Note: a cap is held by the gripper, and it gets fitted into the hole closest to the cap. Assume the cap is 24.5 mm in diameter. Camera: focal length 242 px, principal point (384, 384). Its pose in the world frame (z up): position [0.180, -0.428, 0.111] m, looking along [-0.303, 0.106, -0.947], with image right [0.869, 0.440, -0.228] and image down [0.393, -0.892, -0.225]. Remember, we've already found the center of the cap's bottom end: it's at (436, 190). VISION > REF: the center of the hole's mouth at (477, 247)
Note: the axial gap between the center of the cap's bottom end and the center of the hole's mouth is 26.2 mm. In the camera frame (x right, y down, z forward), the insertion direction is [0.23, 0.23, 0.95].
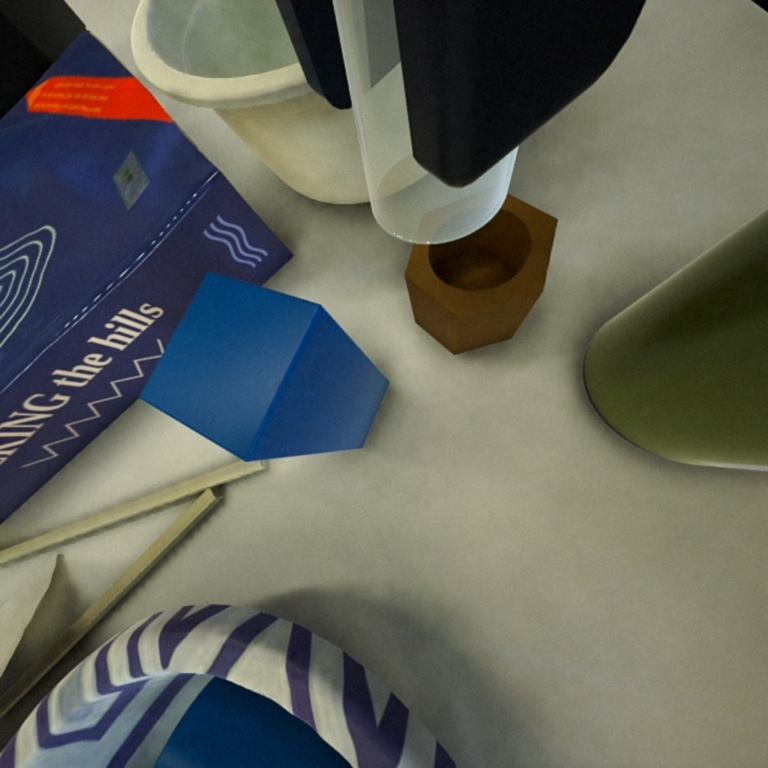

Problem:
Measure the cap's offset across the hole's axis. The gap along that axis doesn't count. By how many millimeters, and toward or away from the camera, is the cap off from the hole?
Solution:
10.3 mm toward the camera.
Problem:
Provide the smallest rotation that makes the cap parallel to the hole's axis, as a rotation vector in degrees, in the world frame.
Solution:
[3, -2, 0]
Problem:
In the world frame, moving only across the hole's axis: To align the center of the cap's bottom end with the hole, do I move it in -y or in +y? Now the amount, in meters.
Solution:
+y, 0.0130 m
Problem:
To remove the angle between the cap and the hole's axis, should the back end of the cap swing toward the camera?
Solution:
Yes
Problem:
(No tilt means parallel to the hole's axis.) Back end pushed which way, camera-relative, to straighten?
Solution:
Toward the camera.
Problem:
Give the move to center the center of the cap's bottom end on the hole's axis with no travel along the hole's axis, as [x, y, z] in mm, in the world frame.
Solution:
[6.1, 13.0, 0.0]
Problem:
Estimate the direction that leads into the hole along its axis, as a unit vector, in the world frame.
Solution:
[0.00, 0.00, -1.00]
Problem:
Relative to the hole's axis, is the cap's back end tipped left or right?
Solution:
Right
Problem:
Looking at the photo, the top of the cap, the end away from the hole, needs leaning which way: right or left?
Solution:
left
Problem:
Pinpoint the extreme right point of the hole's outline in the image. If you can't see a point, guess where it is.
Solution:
(531, 244)
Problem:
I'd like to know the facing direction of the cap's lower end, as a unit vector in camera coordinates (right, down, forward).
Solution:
[0.18, 0.27, 0.95]
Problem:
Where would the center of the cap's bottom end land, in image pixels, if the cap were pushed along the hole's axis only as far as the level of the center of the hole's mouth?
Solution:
(438, 280)
